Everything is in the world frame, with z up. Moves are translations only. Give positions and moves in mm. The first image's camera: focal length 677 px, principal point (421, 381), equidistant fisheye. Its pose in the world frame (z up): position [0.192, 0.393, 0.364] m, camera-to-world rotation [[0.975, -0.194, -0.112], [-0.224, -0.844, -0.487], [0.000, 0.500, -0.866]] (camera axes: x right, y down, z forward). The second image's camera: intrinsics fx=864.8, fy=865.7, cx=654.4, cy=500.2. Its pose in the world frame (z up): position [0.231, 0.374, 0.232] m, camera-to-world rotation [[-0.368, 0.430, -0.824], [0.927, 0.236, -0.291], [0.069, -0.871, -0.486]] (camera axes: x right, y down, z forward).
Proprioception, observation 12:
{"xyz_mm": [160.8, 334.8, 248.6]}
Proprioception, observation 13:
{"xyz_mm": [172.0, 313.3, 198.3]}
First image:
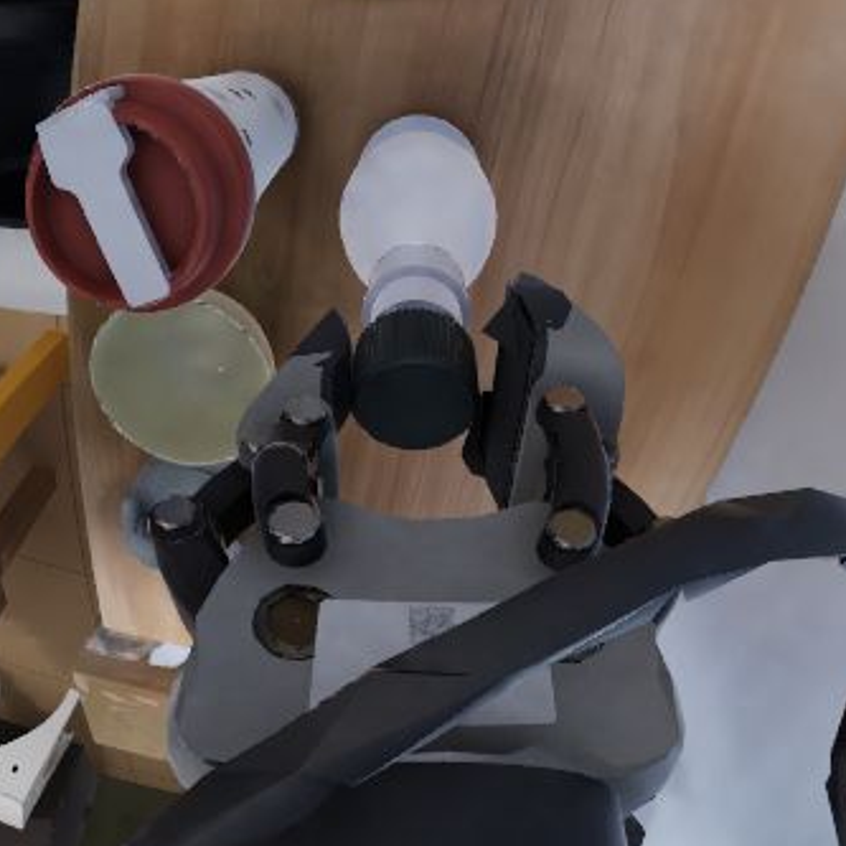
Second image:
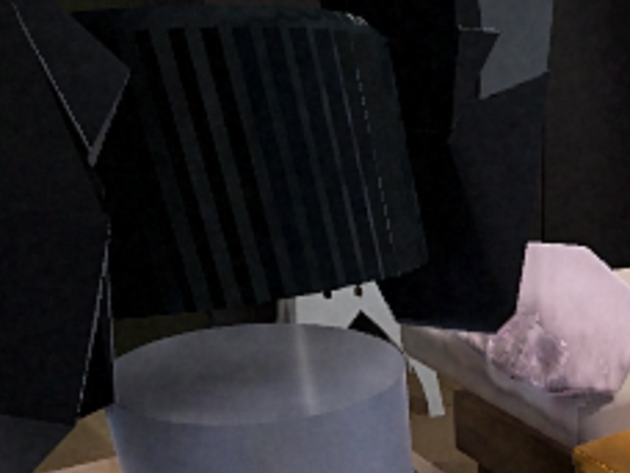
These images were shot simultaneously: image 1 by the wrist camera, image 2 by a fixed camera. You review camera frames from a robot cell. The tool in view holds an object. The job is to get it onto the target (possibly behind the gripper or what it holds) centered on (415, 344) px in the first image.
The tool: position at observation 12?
[160.8, 334.8, 248.6]
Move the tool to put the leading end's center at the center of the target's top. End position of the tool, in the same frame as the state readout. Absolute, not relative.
[172.1, 313.0, 190.3]
